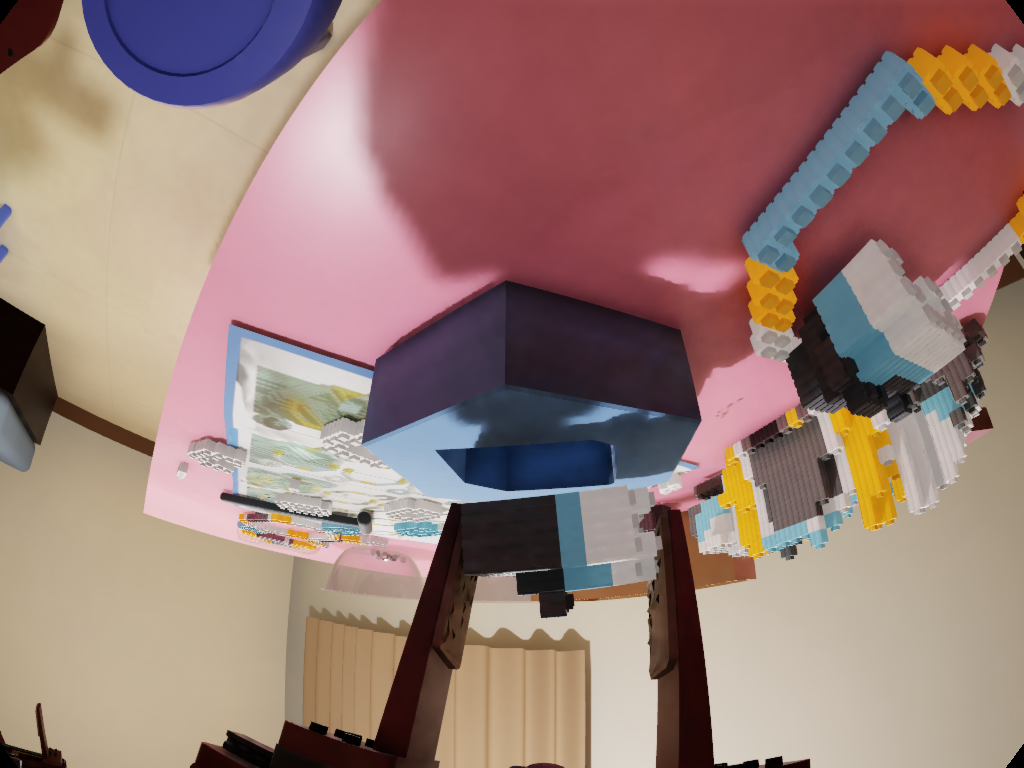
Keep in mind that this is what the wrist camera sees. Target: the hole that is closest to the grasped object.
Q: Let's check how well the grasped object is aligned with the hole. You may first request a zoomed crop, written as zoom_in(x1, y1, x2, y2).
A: zoom_in(350, 330, 770, 750)
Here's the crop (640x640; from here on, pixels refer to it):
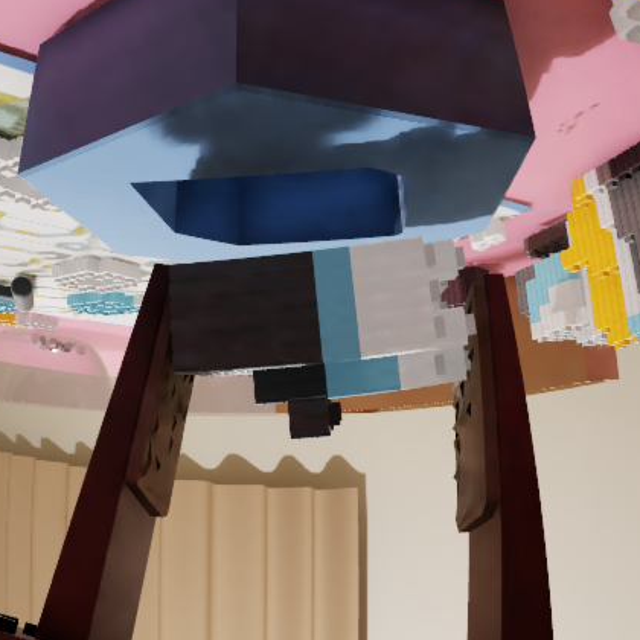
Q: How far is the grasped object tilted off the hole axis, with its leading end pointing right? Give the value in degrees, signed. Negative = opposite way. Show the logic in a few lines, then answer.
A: Leading end at (324, 270)
20 mm back along its center line: (334, 379)
If it were straight, that would be at (327, 379)
The difference has a component of 7.1 px right
At about 5.74 px/mm, that's 7.1 / 5.74 = 1.2 mm
Its tail end leans asin(1.2 / 20) = 3° that way, so its leading end points left
So: -3
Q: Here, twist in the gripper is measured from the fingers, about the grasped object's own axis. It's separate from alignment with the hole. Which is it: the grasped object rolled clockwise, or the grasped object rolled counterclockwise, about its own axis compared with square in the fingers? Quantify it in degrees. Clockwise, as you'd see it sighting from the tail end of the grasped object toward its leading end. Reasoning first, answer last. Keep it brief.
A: Across its leading end, its midline runs from (198, 282) to (451, 252)
Square in the fingers, that would run from (197, 282) to (450, 253)
So it's rolled about 1° counterclockwise
So: counterclockwise, 1°
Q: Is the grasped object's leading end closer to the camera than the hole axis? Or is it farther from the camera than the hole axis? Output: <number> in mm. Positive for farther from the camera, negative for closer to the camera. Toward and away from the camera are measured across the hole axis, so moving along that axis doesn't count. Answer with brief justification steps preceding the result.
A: Leading end at (324, 270), hole at (283, 214)
Gap along the axis ≈ 12.1 mm
Pushed straight in, it lands at (321, 207)
Its miss has a component of 4.5 px closer to the camera
Scale that way ≈ 1.68 px/mm
Offset = 4.5 / 1.68 = 2.7 mm
So: -2.7
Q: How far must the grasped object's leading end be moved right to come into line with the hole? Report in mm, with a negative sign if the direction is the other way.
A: -7.3
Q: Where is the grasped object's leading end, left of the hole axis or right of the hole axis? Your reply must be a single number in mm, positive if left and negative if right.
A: -7.3
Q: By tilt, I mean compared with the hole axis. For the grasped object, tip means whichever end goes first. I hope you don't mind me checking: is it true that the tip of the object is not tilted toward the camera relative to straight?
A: No
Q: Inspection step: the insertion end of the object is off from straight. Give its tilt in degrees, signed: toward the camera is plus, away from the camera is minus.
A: 3°
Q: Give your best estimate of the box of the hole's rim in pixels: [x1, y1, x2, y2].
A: [130, 168, 411, 245]
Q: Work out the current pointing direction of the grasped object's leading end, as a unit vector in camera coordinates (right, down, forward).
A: [-0.07, -0.89, 0.45]
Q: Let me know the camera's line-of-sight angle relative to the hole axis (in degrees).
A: 72°
